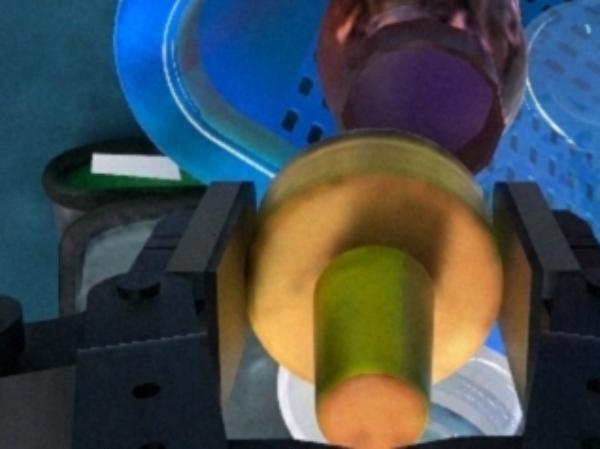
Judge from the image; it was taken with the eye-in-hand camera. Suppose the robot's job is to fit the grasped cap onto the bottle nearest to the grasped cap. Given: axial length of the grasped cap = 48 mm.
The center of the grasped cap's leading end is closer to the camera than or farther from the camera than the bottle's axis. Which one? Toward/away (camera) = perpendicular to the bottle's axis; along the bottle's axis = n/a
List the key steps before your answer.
Leading end at (374, 233), bottle at (419, 120)
Gap along the axis ≈ 34.9 mm
Pushed straight on, it lands at (384, 148)
Its miss has a component of 30.4 px farther from the camera
Scale that way ≈ 4.4 px/mm
Offset = 30.4 / 4.4 = 6.9 mm
So: Farther
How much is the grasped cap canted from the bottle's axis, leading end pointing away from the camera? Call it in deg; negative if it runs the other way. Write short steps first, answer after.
If it were straight, the grasped cap would be seen about 30° from end-on
It's seen about 29° from end-on
Its tail end leans 30 - 29 = 1° closer to the camera, so its leading end points farther from the camera
So: 1
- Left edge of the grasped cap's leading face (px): (256, 227)
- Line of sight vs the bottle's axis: 23 degrees
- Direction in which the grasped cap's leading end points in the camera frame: [-0.05, -0.34, 0.94]
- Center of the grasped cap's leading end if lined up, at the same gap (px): (416, 201)
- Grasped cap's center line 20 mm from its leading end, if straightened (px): (366, 299)
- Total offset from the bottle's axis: 9.6 mm
